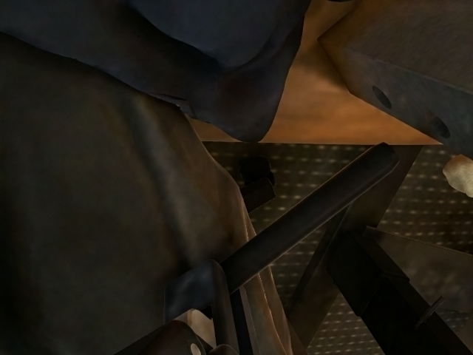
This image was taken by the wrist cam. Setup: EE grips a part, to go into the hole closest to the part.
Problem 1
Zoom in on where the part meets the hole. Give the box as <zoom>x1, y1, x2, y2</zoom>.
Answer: <zoom>273, 70, 473, 270</zoom>
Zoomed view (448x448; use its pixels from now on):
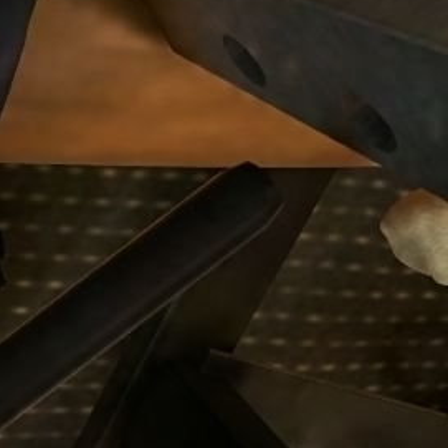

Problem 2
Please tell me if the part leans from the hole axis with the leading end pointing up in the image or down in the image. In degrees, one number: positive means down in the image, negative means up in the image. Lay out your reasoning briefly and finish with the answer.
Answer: Leading end at (263, 183)
50 mm back along its center line: (6, 381)
If it were straight, that would be at (7, 380)
The difference has a component of 0.1 px up in the image
At about 6.44 px/mm, that's 0.1 / 6.44 = 0.0 mm
Its tail end leans asin(0.0 / 50) = 0° that way
=> 0

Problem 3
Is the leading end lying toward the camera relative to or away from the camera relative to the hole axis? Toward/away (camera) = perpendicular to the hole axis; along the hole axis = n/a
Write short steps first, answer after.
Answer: Leading end at (263, 183), hole at (367, 122)
Gap along the axis ≈ 18.9 mm
Pushed straight in, it lands at (365, 105)
Its miss has a component of 9.4 px toward the camera
Scale that way ≈ 2.28 px/mm
Offset = 9.4 / 2.28 = 4.1 mm
=> Toward

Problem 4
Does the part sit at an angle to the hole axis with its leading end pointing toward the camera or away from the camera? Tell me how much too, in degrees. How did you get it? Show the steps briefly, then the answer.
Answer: If it were straight, the part would be seen about 78° from end-on
It's seen about 74° from end-on
Its tail end leans 78 - 74 = 4° toward the camera, so its leading end points away from the camera
=> Away, 4°
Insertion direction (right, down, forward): [0.78, -0.62, -0.11]
